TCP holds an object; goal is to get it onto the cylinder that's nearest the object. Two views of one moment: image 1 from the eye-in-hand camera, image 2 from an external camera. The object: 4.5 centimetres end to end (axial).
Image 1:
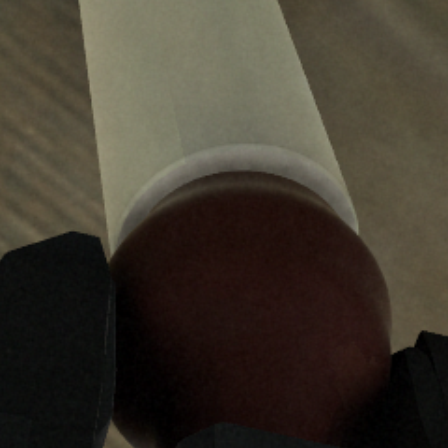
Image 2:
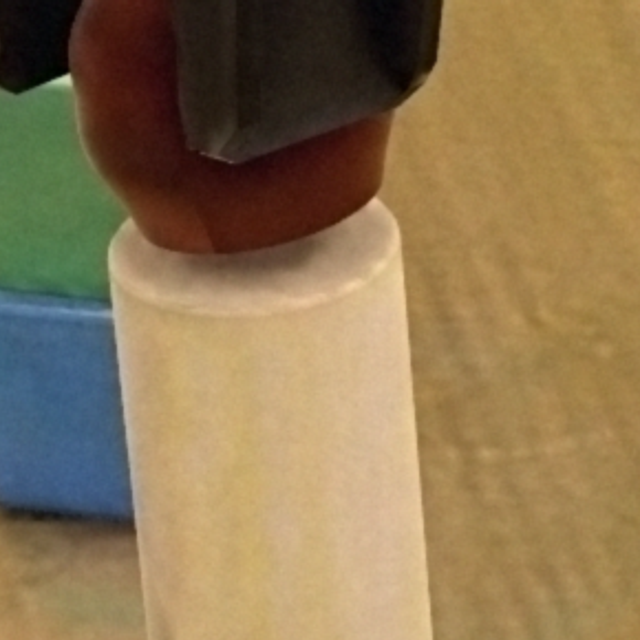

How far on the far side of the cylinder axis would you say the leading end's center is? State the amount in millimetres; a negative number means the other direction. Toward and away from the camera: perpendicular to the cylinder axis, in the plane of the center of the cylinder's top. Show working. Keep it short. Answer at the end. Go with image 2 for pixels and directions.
Image 2: leading end at (260, 198), cylinder at (252, 236)
Image 1: leading end at (242, 262), cylinder at (237, 257)
Let g be the gap along the axis, d the offset away from image 2's camera, and s the offset to the right in image 2
s ≈ 1.1 mm
In image 2 it looks 3.8 mm out along the axis: 0.89 g + 0.46 d = 3.8
In image 1 it looks 0.7 mm out along the axis: 0.59 g - 0.71 d - 0.37 s = 0.7
Solving: g = 3.6 mm, d = 1.4 mm
So: 1.4

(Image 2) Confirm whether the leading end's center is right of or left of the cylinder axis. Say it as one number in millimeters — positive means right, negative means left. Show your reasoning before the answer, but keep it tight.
Leading end at (260, 198), cylinder at (252, 236)
Gap along the axis ≈ 3.5 mm
Pushed straight on, it lands at (263, 229)
Its miss has a component of 11.0 px right
Scale that way ≈ 9.97 px/mm
Offset = 11.0 / 9.97 = 1.1 mm
So: 1.1

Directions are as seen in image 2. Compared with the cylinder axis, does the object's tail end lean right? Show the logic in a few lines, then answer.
Leading end at (260, 198)
10 mm back along its center line: (239, 107)
If it were straight, that would be at (252, 108)
The difference has a component of 12.3 px left
At about 10.06 px/mm, that's 12.3 / 10.06 = 1.2 mm
Its tail end leans asin(1.2 / 10) = 7° that way, so its leading end points right
So: No

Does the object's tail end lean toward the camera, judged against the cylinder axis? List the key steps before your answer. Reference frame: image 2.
Leading end at (260, 198)
10 mm back along its center line: (239, 107)
If it were straight, that would be at (252, 108)
The difference has a component of 3.2 px away from the camera
At about 4.46 px/mm, that's 3.2 / 4.46 = 0.7 mm
Its tail end leans asin(0.7 / 10) = 4° that way, so its leading end points toward the camera
So: No
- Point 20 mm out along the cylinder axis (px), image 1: (264, 365)
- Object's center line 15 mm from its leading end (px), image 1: (242, 347)
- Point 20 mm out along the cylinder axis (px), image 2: (236, 57)
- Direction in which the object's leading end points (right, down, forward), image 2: [0.21, 0.88, 0.43]
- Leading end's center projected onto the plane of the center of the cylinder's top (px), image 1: (237, 245)

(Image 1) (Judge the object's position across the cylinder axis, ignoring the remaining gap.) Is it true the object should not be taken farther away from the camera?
No

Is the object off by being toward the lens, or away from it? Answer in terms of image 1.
Toward the lens, 1.7 mm.
